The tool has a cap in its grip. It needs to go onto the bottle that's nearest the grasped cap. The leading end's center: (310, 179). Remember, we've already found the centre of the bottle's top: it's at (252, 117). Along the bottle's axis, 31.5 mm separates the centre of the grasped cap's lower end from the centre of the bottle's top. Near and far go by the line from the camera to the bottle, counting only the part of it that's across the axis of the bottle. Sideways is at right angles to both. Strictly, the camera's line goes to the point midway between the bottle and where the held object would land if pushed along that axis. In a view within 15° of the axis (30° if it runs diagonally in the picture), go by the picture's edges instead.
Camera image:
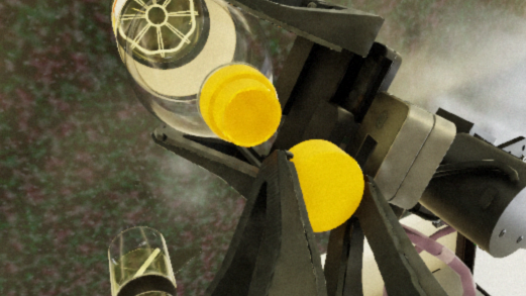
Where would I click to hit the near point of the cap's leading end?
(285, 152)
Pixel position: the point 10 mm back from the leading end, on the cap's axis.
(322, 190)
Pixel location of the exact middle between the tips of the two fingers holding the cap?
(318, 173)
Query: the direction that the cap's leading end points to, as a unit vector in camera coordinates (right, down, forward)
[-0.35, -0.34, 0.88]
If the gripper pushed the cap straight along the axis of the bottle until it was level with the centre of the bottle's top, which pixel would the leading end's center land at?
(276, 143)
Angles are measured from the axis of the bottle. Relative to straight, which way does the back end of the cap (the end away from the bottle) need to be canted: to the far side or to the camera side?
Far side
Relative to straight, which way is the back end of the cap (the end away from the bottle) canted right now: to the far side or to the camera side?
Camera side
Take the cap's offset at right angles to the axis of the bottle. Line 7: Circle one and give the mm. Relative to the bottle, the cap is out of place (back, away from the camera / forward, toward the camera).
Back, away from the camera, 16.3 mm
